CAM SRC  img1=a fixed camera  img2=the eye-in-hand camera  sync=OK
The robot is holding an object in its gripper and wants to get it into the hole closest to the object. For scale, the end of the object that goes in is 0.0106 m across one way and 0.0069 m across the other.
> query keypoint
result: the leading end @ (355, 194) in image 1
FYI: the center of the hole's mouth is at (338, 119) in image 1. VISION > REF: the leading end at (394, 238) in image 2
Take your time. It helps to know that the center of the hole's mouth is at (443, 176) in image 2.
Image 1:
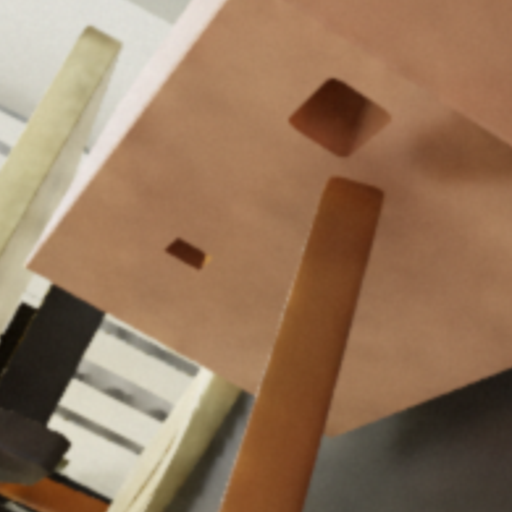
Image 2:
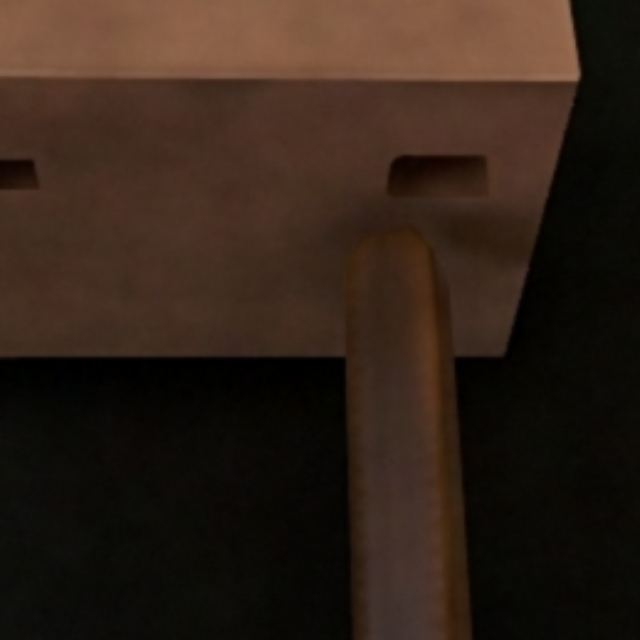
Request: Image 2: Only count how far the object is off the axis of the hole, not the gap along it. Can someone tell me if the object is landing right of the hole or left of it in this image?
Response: It's landing left of it.

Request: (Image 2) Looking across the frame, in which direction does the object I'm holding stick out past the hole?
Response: To the left.

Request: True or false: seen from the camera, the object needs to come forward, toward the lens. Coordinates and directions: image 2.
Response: True

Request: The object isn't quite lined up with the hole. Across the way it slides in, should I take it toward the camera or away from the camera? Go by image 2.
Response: toward

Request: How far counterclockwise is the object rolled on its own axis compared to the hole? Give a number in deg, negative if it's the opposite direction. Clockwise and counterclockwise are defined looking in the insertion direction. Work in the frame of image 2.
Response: 22.8

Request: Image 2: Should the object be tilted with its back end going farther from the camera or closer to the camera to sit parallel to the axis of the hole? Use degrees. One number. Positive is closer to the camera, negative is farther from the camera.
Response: 5.5

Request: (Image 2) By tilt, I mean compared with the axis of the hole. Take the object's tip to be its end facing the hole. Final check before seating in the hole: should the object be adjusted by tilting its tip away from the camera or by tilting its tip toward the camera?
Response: It should be adjusted by tilting its tip 5.5° away from the camera.
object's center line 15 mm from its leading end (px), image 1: (322, 315)
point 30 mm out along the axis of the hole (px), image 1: (233, 366)
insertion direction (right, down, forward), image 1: [0.34, -0.74, 0.57]
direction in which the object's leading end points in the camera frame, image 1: [0.26, -0.79, 0.56]
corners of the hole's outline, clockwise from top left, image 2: (390, 154), (503, 155), (494, 197), (385, 196)
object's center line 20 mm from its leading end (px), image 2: (402, 422)
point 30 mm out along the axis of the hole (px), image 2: (462, 451)
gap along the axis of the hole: 4 mm
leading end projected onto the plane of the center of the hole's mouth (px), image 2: (392, 208)
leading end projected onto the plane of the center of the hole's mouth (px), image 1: (365, 167)
